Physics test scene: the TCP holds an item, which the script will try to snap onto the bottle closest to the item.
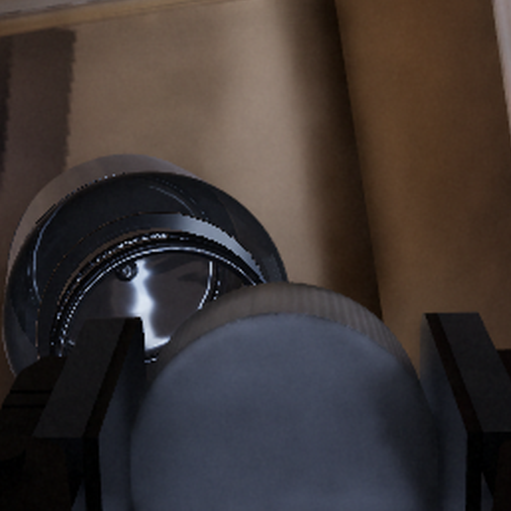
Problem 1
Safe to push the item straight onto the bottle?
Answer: Not yet. Swing the item's back end 12° right, pivoting on its leading end. Move the item 13.1 mm left and 6.1 mm toward the top of the picture. Then push it straight on.
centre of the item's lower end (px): (283, 420)
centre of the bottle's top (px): (171, 357)
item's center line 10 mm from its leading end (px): (283, 445)
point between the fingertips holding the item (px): (282, 406)
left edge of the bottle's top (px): (50, 362)
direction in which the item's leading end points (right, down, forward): [0.02, -0.09, 1.00]
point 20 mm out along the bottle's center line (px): (191, 394)

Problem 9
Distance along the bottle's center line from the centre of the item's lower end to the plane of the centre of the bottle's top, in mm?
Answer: Can't tell exactly when looking along the axis: about 0 to 17 mm. A side view would help.
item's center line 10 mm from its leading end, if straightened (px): (300, 443)
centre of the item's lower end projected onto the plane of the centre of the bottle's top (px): (265, 396)
